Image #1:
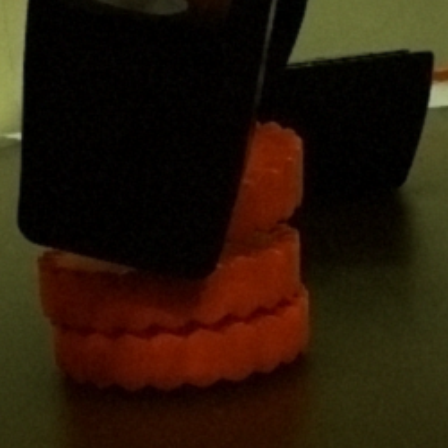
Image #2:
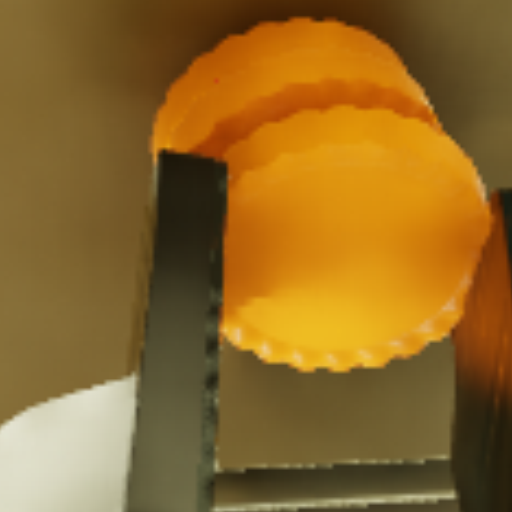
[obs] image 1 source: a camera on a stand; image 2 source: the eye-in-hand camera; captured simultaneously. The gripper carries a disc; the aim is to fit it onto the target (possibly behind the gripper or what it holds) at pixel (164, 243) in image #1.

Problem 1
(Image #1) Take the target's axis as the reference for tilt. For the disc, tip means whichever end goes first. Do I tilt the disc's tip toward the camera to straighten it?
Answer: Yes.
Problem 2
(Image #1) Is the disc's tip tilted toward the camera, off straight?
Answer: No.
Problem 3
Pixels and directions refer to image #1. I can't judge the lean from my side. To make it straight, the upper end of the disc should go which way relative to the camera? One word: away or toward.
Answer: away
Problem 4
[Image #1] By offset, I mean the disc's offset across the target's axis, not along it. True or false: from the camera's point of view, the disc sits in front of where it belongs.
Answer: False
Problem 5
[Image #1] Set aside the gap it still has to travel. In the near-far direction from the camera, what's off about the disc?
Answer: It's too far from the camera.
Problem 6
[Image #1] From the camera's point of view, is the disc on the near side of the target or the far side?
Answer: The far side.
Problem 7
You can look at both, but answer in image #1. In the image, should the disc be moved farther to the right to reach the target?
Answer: No
